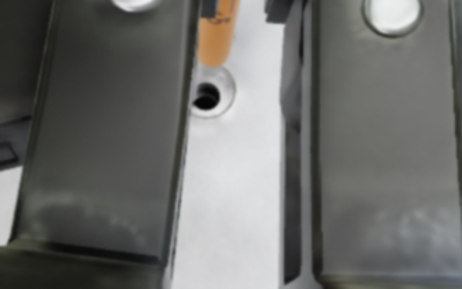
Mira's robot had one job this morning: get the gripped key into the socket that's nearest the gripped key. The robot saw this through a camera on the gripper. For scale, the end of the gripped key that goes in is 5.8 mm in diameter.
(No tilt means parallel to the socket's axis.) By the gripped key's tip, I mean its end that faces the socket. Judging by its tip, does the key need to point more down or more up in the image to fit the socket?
up

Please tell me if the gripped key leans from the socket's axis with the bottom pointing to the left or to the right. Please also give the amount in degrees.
Left, 1°

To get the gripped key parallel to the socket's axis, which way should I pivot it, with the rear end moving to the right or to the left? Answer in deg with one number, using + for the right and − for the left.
-1

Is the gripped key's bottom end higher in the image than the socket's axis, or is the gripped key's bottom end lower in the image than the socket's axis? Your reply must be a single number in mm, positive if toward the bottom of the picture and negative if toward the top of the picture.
-4.5

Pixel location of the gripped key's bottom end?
[209, 68]

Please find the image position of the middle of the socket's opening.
[206, 89]

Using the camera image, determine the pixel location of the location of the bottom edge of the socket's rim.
[206, 116]

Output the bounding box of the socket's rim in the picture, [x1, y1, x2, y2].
[179, 63, 233, 116]

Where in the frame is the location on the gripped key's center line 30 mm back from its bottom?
[217, 14]

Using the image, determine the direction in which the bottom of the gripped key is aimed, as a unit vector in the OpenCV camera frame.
[-0.06, 0.38, 0.92]

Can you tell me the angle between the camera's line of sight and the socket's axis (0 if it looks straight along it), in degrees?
14°

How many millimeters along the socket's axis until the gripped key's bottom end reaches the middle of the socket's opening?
Can't tell exactly when looking along the axis: probably 0 to 16 mm. A side view would help.

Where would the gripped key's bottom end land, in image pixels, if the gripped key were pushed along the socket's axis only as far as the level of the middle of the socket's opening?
[209, 70]

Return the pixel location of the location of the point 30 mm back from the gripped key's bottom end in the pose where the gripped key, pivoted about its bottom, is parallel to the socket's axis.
[214, 27]
